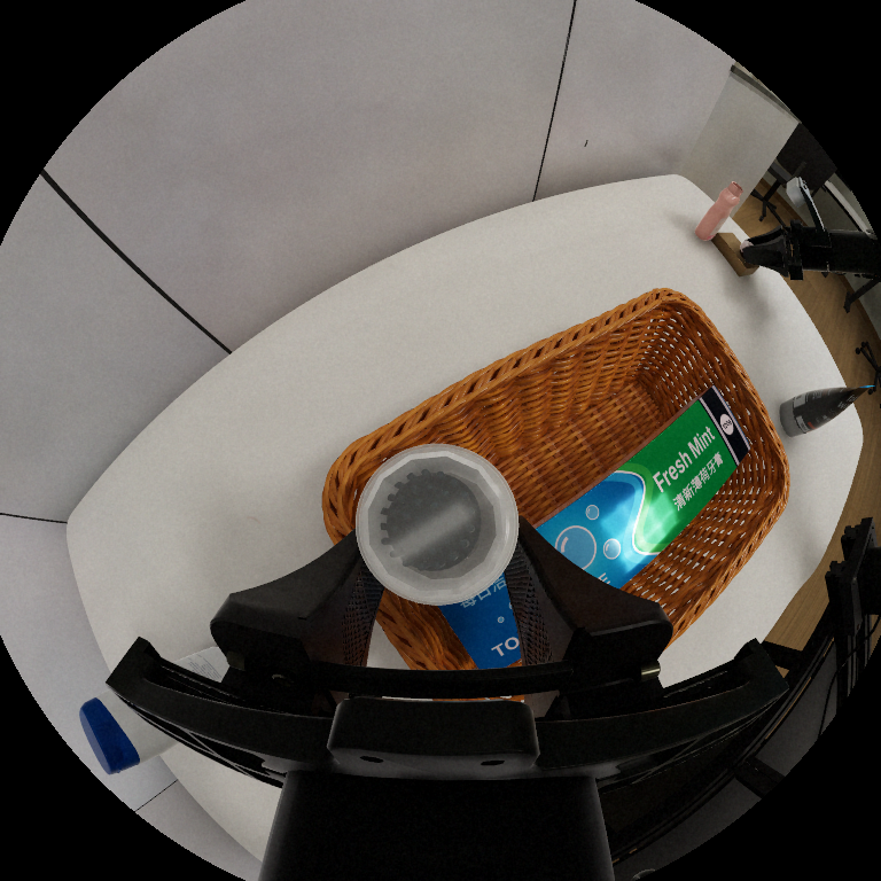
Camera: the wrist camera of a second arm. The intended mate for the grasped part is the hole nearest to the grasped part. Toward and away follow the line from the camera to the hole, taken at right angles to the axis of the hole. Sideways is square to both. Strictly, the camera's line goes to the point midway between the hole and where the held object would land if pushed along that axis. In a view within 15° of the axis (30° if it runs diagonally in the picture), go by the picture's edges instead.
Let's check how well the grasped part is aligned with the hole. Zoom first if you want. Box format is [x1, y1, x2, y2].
[670, 190, 790, 310]
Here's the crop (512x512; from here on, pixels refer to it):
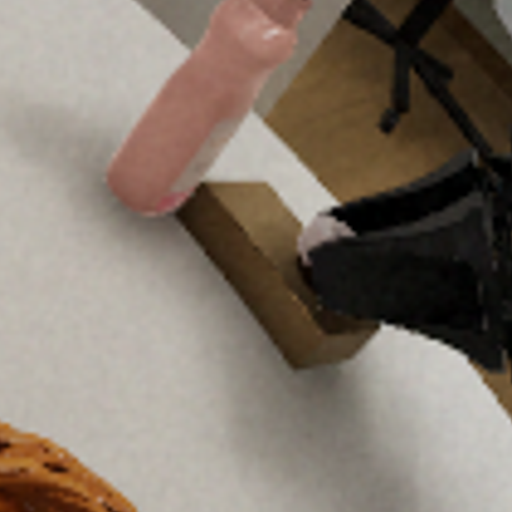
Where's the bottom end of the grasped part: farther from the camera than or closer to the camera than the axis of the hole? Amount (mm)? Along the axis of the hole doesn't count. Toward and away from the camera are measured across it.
Can't tell exactly from this view: probably between 17.0 mm closer and 5.0 mm farther. I'd look again from closer, or from another side.
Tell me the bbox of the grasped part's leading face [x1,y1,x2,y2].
[295, 237, 348, 295]
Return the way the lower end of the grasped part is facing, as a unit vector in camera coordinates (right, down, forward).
[0.04, 0.24, 0.97]
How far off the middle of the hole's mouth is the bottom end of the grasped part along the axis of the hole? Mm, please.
9.7 mm
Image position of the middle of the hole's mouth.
[322, 285]
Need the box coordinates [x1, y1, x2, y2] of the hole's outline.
[294, 255, 349, 315]
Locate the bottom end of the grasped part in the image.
[322, 266]
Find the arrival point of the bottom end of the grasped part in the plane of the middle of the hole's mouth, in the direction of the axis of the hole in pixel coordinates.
[307, 282]
